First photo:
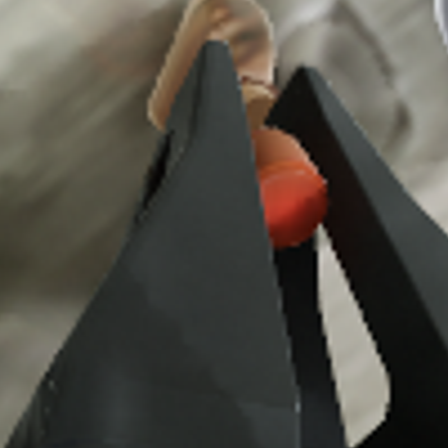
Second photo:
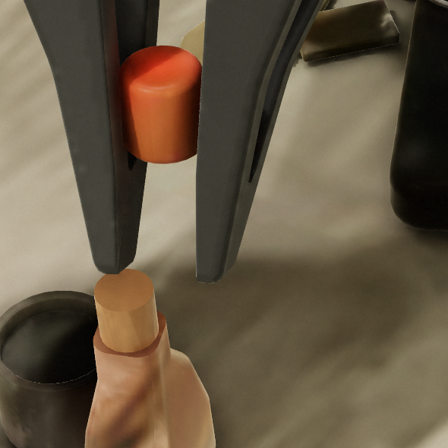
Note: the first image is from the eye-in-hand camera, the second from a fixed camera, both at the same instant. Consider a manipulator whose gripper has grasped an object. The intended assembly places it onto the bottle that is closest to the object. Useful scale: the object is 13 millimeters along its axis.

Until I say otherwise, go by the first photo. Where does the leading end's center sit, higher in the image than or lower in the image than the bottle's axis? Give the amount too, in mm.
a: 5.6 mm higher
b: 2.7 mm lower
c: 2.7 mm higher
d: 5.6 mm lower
c

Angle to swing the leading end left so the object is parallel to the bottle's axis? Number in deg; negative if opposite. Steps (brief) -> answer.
Leading end at x=259, y=168
10 mm back along its center line: x=277, y=197
If it were straight, that would be at x=279, y=192
The difference has a component of 1.8 px left
At about 7.57 px/mm, that's 1.8 / 7.57 = 0.2 mm
Its tail end leans asin(0.2 / 10) = 1° that way, so its leading end points right
Answer: +1

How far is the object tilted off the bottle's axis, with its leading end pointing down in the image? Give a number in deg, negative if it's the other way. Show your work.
Leading end at x=259, y=168
10 mm back along its center line: x=277, y=197
If it were straight, that would be at x=279, y=192
The difference has a component of 5.1 px down in the image
At about 7.41 px/mm, that's 5.1 / 7.41 = 0.7 mm
Its tail end leans asin(0.7 / 10) = 4° that way, so its leading end points up in the image
Answer: -4
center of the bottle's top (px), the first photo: x=262, y=121
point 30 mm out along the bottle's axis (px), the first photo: x=317, y=177
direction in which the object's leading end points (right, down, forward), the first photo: [-0.20, -0.30, 0.93]
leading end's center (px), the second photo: x=166, y=140
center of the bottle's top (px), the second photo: x=123, y=290
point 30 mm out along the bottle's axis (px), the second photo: x=103, y=148
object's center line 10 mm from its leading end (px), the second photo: x=161, y=85
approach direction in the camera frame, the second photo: [0.06, 0.71, 0.70]
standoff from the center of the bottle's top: 32.0 mm
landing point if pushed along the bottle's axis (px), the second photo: x=183, y=293
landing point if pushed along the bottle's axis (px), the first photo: x=210, y=109
